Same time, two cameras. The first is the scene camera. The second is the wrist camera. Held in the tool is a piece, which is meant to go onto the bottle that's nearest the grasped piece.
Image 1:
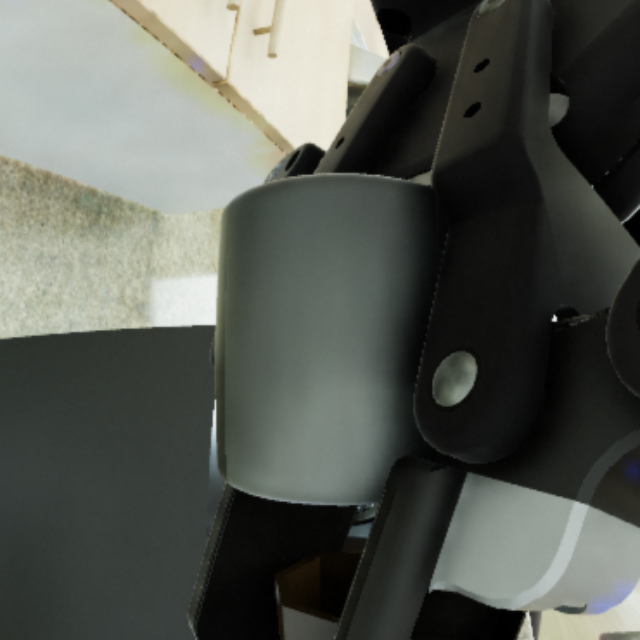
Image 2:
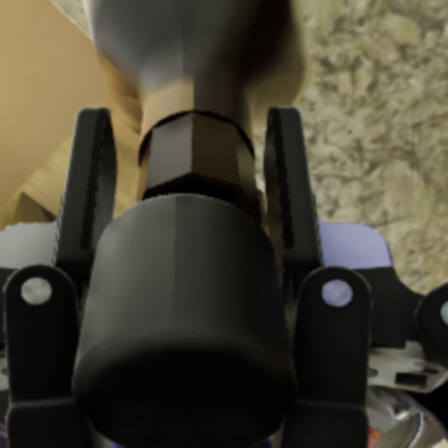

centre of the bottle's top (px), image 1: (361, 581)
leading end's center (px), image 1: (342, 474)
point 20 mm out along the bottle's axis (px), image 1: (362, 442)
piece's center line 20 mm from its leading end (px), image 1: (344, 313)
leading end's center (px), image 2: (185, 261)
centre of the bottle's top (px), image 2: (196, 225)
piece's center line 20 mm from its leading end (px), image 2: (184, 342)
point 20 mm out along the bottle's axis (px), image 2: (195, 291)
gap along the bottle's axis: 16.4 mm
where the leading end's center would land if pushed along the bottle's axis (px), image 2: (186, 209)
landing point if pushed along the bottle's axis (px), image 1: (343, 593)
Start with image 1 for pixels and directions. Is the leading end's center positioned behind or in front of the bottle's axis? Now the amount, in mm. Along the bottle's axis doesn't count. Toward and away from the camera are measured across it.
3.6 mm in front
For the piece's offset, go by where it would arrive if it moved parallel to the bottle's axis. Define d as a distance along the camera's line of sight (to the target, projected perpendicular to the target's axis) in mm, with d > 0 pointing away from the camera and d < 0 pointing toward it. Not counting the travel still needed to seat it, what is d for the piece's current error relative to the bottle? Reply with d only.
-3.6
